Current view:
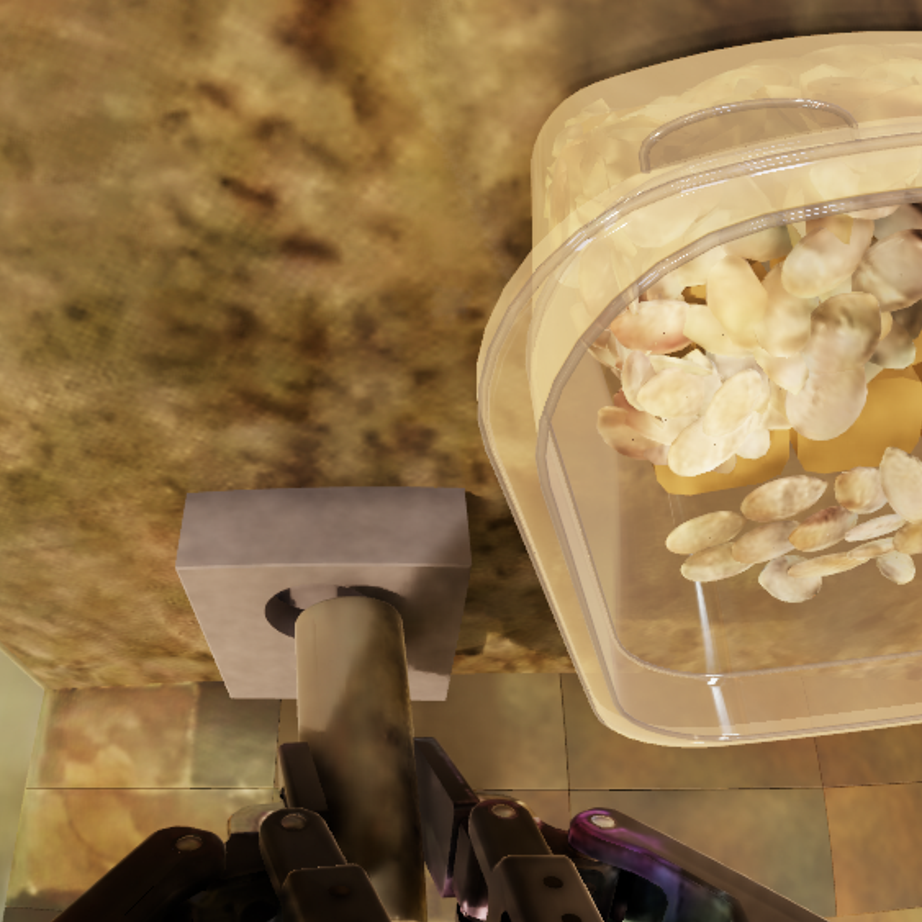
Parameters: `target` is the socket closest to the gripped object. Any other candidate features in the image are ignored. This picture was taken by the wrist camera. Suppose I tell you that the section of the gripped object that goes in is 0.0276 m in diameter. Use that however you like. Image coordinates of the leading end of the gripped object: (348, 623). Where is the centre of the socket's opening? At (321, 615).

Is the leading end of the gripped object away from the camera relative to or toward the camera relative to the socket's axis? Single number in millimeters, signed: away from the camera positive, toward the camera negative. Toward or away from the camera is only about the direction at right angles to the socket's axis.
-3.5
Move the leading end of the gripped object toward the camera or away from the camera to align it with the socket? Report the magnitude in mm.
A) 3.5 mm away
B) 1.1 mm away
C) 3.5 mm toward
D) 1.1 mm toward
A
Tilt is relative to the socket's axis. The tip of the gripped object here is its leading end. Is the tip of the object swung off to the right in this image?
No.
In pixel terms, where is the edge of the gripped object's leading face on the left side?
(294, 625)
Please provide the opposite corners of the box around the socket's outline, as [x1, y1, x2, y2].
[264, 583, 379, 642]
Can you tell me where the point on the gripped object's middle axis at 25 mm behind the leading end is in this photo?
(354, 712)
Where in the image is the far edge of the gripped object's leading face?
(346, 649)
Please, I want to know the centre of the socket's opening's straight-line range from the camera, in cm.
19.5 cm
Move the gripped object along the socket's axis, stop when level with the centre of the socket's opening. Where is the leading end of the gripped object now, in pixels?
(348, 609)
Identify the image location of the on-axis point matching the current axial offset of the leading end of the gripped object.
(321, 629)
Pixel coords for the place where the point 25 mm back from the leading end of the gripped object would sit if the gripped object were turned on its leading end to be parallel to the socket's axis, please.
(346, 712)
